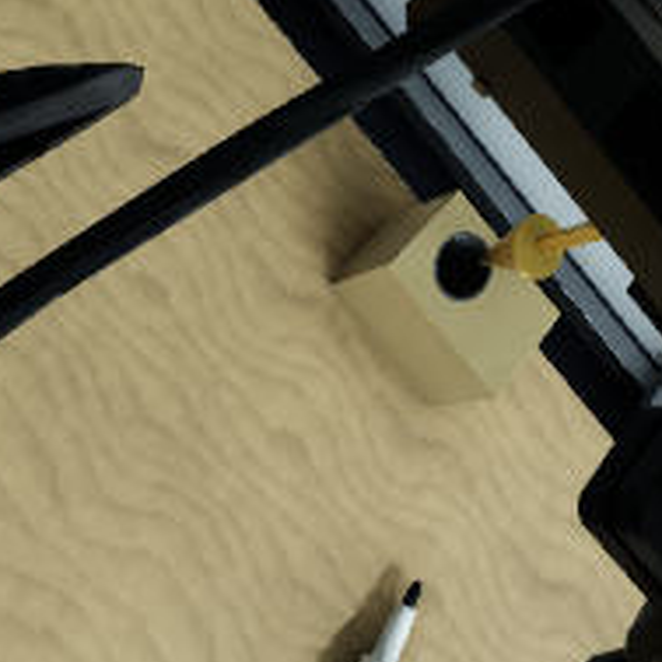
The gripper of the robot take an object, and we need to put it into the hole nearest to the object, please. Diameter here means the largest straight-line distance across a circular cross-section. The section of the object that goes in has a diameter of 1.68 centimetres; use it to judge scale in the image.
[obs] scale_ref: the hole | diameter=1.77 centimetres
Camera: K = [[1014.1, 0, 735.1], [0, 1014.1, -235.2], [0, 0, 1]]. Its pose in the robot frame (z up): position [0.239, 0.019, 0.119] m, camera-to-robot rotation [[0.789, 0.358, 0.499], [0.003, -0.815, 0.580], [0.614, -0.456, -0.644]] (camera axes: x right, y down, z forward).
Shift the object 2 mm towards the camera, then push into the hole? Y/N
Yes. It's already straight, so go ahead.
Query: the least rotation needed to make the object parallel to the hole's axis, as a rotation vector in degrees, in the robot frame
[-1, -1, 0]
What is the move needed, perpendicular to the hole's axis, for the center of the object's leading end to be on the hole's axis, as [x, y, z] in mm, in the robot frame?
[-2.1, -0.8, 0.0]
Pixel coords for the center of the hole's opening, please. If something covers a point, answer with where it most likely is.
[463, 266]
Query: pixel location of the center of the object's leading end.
[482, 260]
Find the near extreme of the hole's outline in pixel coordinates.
[436, 274]
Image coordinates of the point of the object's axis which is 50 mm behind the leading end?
[569, 237]
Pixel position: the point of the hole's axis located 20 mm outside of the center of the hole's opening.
[494, 256]
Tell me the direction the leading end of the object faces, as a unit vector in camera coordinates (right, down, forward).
[-0.63, 0.44, 0.64]
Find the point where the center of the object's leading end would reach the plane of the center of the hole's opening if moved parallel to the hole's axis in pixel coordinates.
[470, 264]
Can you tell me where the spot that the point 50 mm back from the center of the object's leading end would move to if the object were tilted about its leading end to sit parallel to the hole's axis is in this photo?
[565, 234]
